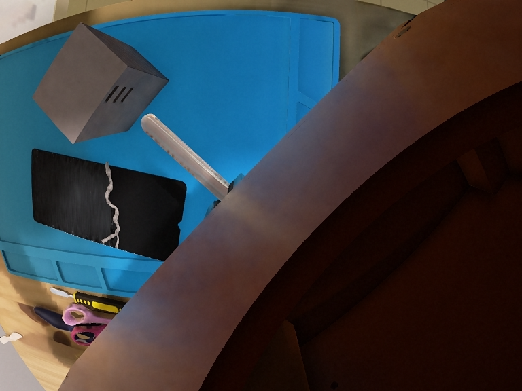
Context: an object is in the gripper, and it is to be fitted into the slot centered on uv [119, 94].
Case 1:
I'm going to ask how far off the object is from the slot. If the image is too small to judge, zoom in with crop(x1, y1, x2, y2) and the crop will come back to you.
crop(60, 50, 180, 170)
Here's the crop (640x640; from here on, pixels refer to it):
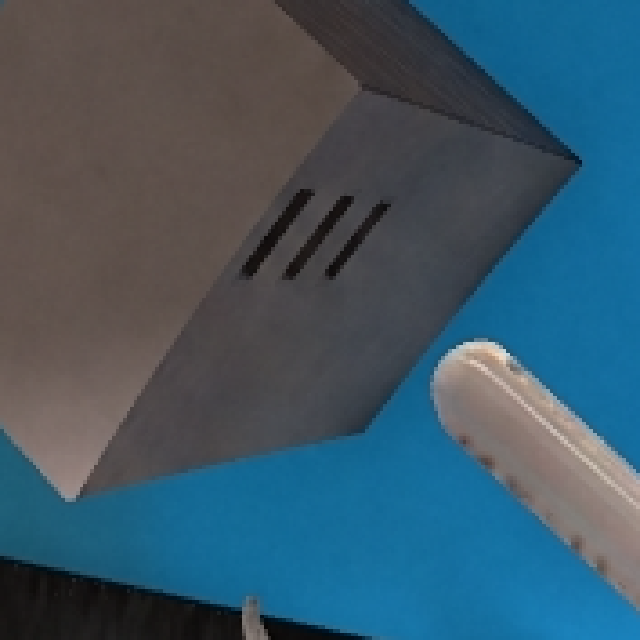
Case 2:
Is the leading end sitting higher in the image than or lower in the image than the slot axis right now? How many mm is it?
Higher, 0.3 mm
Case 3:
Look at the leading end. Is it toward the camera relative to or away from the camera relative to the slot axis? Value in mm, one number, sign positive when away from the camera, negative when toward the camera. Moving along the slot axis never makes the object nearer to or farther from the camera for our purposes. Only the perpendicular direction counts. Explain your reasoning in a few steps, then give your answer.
Leading end at (444, 357), slot at (317, 238)
Gap along the axis ≈ 22.6 mm
Pushed straight in, it lands at (300, 216)
Its miss has a component of 26.9 px toward the camera
Scale that way ≈ 3.55 px/mm
Offset = 26.9 / 3.55 = 7.6 mm
=> -7.6
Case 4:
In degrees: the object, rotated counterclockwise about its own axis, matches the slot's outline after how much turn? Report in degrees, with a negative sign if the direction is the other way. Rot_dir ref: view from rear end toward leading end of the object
-1
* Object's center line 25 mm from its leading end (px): (622, 523)
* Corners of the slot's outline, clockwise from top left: (342, 195), (356, 197), (293, 280), (278, 279)
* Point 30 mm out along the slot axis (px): (504, 419)
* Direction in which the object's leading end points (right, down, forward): [-0.71, -0.66, -0.24]
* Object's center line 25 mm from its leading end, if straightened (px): (620, 525)
